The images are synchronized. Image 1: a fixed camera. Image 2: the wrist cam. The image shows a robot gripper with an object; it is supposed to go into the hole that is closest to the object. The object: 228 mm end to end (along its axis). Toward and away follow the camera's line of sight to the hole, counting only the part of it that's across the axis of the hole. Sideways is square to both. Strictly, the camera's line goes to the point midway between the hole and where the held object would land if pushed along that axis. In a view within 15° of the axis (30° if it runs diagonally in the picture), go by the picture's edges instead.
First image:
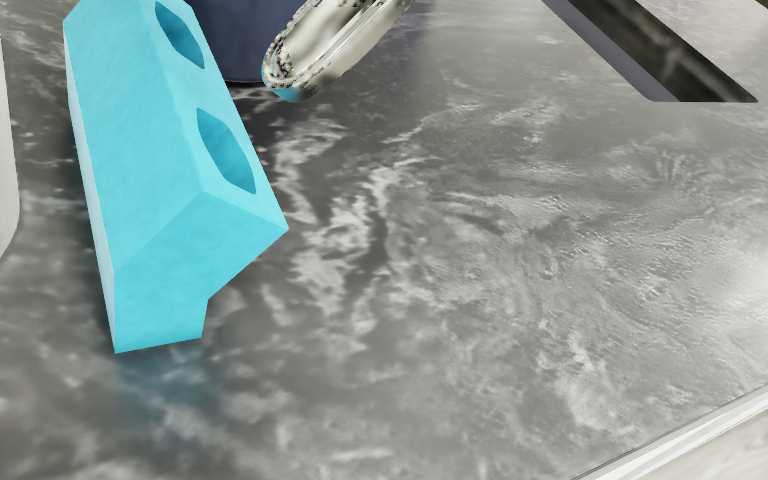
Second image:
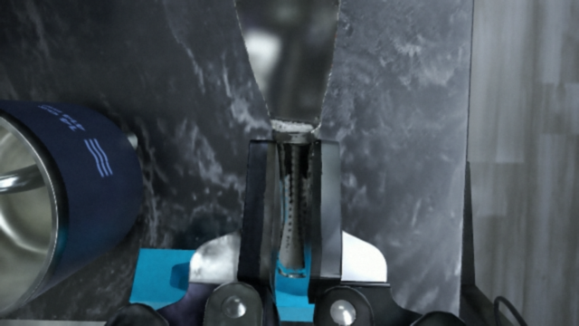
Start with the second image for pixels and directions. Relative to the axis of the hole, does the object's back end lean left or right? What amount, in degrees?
Right, 1 deg
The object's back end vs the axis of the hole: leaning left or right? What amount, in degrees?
Right, 1 deg
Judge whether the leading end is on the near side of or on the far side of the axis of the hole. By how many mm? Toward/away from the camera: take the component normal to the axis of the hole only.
Near side, 2 mm
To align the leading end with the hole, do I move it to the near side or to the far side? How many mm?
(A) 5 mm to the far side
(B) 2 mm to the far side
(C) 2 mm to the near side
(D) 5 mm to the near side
B
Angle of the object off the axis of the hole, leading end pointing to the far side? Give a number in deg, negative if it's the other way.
0
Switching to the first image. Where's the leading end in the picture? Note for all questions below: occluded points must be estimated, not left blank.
(271, 88)
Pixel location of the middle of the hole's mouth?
(226, 150)
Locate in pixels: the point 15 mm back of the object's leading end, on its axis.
(319, 43)
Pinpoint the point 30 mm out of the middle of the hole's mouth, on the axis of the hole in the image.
(316, 63)
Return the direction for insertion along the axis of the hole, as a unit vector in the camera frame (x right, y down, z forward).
[-0.75, 0.61, 0.27]
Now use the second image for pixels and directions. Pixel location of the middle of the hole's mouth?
(301, 280)
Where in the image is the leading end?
(295, 271)
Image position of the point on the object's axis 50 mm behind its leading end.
(295, 226)
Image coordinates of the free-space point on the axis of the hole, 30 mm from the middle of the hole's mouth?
(301, 259)
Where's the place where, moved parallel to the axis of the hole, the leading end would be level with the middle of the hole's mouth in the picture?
(296, 283)
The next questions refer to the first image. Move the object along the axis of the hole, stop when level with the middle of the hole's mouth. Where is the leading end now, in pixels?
(218, 140)
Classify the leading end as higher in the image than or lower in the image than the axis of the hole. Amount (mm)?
Higher, 3 mm
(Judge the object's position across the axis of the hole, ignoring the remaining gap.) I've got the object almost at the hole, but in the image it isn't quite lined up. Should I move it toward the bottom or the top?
bottom
